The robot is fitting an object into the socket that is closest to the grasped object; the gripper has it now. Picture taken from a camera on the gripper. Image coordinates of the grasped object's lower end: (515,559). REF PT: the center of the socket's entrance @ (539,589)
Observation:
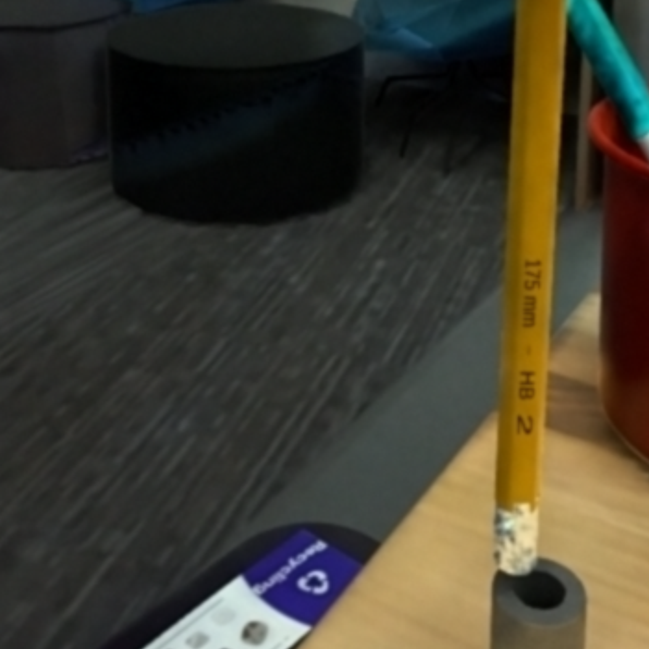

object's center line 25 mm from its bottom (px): (520,434)
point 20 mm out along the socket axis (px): (542,487)
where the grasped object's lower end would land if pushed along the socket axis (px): (514,579)
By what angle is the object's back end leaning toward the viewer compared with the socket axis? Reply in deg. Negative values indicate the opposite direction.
1
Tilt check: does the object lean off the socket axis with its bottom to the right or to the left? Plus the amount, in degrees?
1° left
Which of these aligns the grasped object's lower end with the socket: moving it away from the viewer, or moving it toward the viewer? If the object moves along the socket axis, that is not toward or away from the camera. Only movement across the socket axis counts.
toward
